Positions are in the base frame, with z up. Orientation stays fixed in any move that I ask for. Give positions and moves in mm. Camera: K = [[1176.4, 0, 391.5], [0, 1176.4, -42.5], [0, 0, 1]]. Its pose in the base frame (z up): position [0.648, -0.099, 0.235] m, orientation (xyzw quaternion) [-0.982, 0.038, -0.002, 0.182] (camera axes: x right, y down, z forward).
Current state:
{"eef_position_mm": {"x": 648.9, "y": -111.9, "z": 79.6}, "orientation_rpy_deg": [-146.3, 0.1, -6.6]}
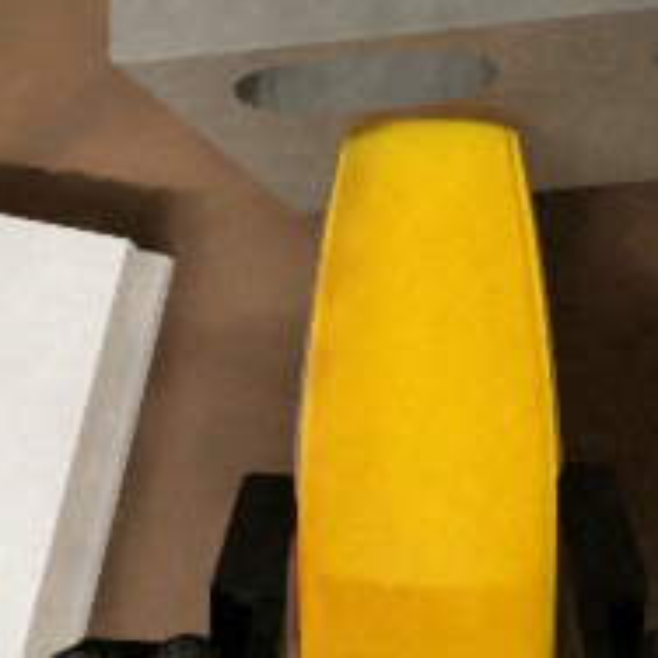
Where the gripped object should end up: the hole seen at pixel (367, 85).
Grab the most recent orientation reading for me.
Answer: [-146.3, 0.1, -6.6]
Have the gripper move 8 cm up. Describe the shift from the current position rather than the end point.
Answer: {"x": 0.0, "y": 0.0, "z": 80.0}
